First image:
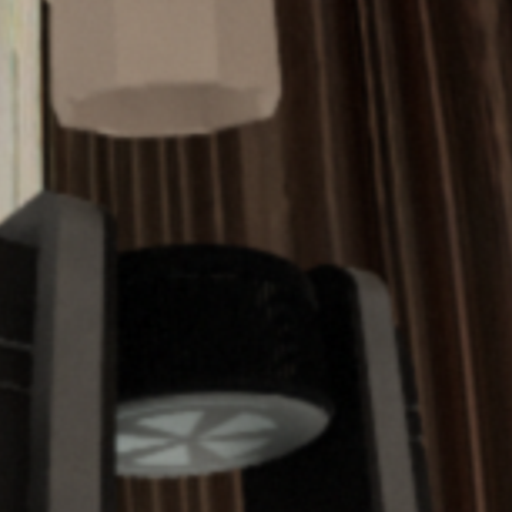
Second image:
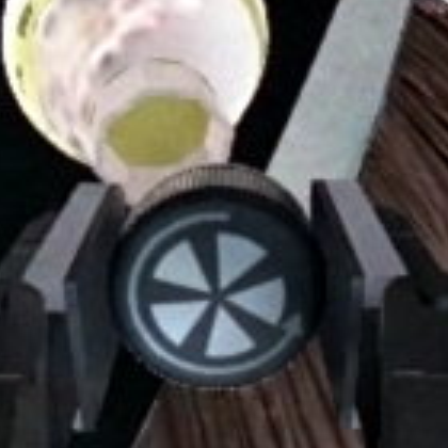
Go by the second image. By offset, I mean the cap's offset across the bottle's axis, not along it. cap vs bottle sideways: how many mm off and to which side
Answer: 3.7 mm, right

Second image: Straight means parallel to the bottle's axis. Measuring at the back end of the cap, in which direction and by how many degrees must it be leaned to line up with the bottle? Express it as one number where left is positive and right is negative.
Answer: -7°

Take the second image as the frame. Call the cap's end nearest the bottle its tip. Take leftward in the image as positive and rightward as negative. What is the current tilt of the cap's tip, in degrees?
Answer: -7°

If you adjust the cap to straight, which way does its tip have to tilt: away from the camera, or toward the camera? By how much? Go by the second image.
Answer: Toward the camera, 21 degrees

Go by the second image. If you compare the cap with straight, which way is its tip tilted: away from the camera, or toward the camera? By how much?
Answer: Away from the camera, 21 degrees

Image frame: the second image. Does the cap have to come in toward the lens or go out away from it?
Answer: in

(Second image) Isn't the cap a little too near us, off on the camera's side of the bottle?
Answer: No
